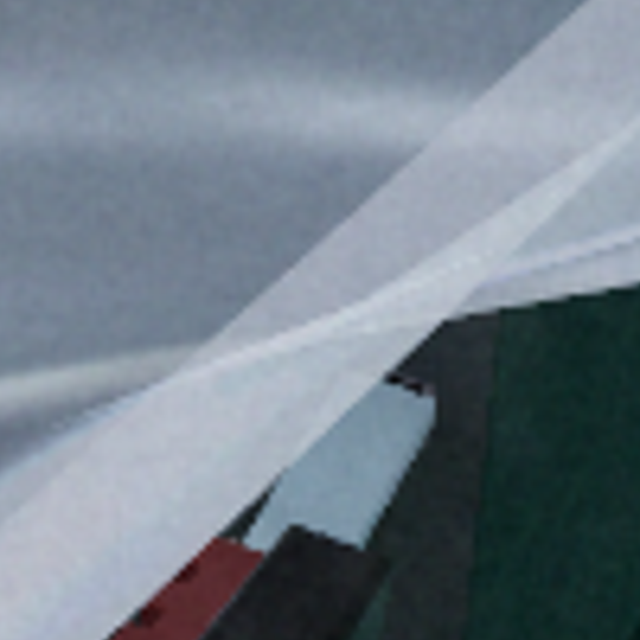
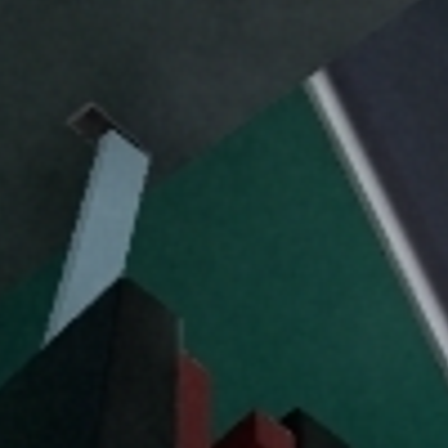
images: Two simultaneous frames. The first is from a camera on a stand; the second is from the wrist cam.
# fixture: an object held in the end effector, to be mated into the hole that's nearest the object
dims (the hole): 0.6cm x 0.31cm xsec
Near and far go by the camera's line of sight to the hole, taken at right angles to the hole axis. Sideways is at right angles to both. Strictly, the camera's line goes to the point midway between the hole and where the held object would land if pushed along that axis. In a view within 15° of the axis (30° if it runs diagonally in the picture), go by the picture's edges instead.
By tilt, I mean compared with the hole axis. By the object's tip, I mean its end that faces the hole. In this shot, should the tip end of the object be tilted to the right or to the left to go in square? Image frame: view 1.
It should be tilted to the right.
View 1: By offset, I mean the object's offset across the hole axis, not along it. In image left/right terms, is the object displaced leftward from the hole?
No
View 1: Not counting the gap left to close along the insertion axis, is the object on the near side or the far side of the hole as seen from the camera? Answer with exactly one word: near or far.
near
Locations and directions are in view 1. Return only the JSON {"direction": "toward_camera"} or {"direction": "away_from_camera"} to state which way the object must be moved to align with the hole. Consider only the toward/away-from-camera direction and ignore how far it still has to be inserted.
{"direction": "away_from_camera"}
